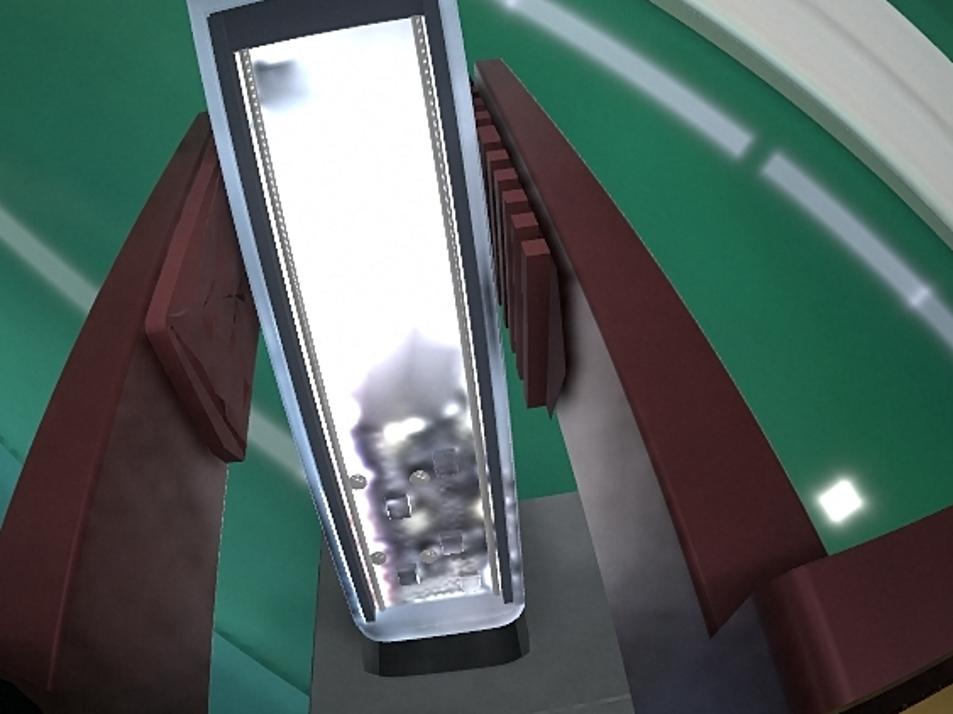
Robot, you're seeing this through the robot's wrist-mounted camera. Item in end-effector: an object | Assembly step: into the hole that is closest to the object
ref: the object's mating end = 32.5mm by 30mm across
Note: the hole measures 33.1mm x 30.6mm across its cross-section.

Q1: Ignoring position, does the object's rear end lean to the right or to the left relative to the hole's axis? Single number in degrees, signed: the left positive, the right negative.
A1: +1.6

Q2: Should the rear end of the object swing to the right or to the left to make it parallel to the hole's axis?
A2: Right

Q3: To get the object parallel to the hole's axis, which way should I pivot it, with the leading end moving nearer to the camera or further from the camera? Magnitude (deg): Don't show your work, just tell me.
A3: 6.0° further

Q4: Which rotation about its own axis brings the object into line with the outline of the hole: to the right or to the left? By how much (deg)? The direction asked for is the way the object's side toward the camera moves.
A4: 0.1° left

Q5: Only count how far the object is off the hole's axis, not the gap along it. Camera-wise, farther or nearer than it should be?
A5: Farther

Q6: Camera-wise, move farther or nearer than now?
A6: Nearer

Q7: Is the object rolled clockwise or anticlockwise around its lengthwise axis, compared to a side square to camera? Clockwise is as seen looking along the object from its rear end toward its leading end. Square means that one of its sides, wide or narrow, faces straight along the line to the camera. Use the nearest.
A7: Clockwise
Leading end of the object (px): (437, 571)
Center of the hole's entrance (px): (440, 598)
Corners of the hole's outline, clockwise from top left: (362, 543), (506, 526), (534, 660), (361, 679)
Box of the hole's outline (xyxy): [361, 526, 534, 679]
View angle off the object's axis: 43.6°
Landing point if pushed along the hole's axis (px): (439, 585)
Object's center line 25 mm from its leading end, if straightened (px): (423, 480)
